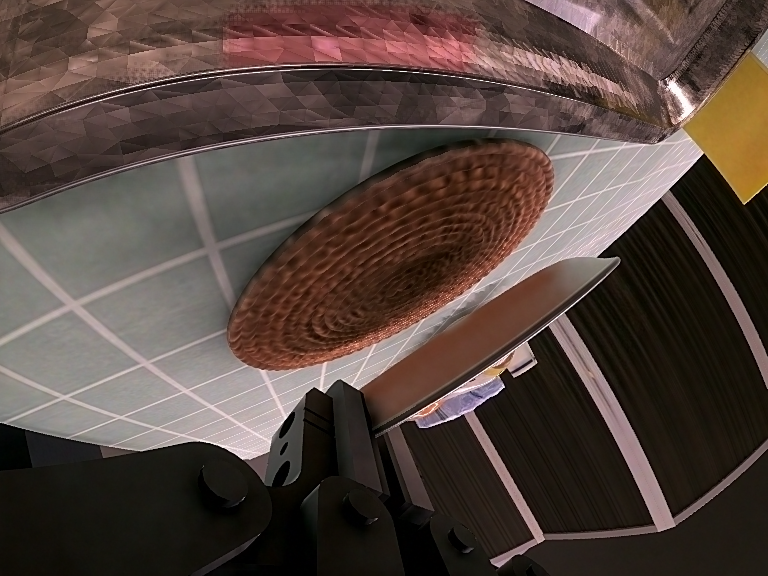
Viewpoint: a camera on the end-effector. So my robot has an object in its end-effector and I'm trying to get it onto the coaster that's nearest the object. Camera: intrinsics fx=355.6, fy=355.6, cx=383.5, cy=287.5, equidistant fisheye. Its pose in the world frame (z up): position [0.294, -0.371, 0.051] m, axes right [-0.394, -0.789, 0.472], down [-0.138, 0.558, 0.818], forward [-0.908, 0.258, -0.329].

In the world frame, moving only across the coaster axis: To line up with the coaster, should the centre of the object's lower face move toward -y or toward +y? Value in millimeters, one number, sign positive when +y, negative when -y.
1.5
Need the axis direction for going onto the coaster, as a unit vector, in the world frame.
[0.00, 0.00, -1.00]
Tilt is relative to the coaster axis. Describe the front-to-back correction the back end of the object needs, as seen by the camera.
Leaning toward the camera
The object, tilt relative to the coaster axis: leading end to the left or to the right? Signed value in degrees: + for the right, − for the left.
-2.9
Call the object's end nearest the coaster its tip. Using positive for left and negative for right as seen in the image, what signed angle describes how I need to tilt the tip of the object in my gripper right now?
-2.9°
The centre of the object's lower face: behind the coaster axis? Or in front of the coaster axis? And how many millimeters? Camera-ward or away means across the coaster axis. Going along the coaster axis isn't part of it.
in front, 14.1 mm
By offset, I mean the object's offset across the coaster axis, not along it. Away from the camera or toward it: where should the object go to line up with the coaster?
Away from it
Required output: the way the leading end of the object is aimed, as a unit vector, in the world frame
[0.04, 0.04, -1.00]
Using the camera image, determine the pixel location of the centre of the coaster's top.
(411, 285)
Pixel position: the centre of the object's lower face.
(444, 348)
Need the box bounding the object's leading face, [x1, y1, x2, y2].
[314, 255, 563, 423]
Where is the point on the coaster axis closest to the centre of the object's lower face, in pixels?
(449, 349)
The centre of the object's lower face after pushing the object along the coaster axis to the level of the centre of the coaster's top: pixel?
(402, 278)
